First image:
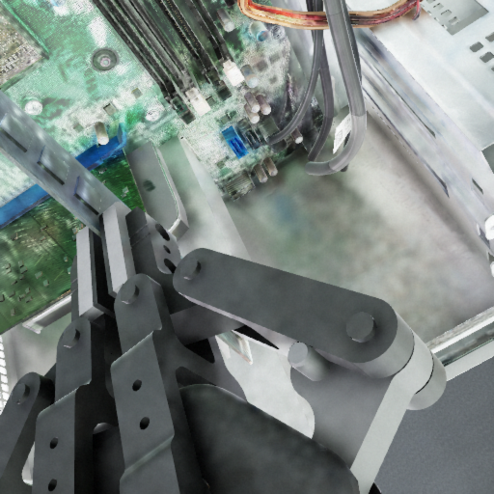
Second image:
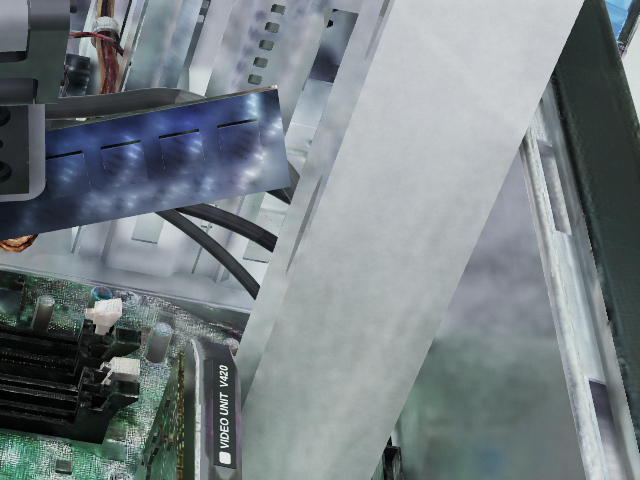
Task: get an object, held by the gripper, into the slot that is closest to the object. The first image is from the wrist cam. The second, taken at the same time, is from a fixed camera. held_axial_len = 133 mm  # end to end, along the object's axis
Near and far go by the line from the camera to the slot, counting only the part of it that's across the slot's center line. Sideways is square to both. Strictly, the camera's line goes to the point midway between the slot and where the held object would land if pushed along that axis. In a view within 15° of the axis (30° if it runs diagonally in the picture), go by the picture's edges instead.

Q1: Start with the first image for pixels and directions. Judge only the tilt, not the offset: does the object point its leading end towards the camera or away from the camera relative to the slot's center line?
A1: towards

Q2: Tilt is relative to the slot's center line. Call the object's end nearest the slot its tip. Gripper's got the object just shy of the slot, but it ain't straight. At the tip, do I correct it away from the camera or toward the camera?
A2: Away

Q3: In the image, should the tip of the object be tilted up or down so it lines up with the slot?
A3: up

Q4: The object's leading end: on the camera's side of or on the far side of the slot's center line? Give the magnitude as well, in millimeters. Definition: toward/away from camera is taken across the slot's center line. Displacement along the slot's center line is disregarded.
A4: camera's side, 19.0 mm

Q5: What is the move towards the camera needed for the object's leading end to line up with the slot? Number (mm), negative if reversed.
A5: -19.0
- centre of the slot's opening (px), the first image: (216, 326)
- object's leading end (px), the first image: (245, 336)
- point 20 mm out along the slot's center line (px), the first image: (193, 309)
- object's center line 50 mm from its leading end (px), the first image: (156, 257)
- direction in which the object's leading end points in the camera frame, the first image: [0.60, 0.61, 0.51]
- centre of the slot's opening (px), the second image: (303, 225)
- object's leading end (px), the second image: (283, 136)
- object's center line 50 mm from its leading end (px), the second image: (72, 176)
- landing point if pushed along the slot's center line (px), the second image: (319, 143)
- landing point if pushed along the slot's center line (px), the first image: (254, 342)

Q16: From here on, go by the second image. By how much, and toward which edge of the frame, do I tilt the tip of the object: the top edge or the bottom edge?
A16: 21.6° toward the bottom edge

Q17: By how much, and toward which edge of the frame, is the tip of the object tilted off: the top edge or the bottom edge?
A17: 21.6° toward the top edge
